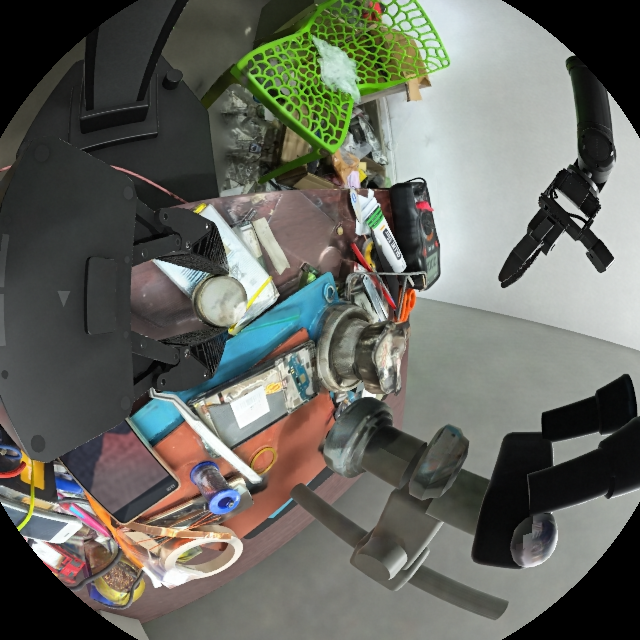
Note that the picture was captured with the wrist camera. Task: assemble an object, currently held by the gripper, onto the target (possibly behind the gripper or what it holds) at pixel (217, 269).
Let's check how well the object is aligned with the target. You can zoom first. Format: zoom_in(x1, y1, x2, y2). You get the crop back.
zoom_in(30, 140, 330, 440)
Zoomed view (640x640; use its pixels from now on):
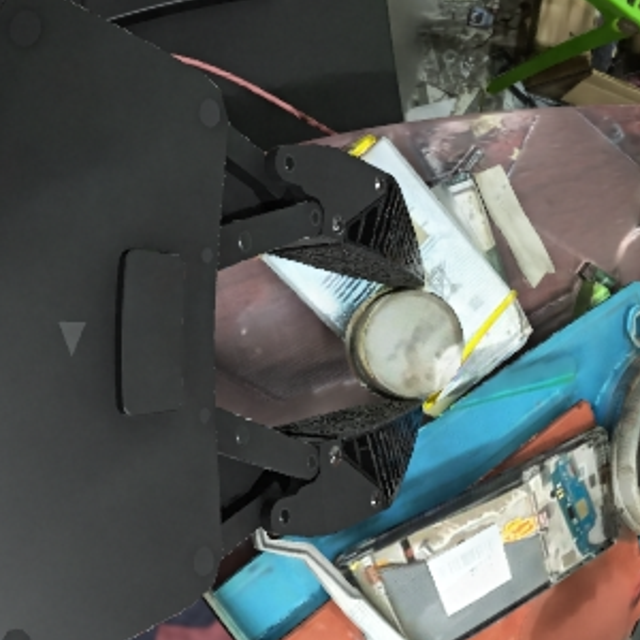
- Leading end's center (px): (398, 343)
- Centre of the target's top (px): (399, 275)
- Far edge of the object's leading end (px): (447, 354)
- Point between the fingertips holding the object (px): (414, 343)
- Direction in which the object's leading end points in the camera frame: [-0.64, -0.06, 0.77]
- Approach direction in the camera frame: [-0.70, -0.21, 0.69]
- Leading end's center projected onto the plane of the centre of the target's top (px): (387, 339)

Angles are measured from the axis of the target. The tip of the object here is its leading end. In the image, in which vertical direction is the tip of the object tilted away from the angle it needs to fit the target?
Down

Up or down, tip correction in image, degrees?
Up 7°
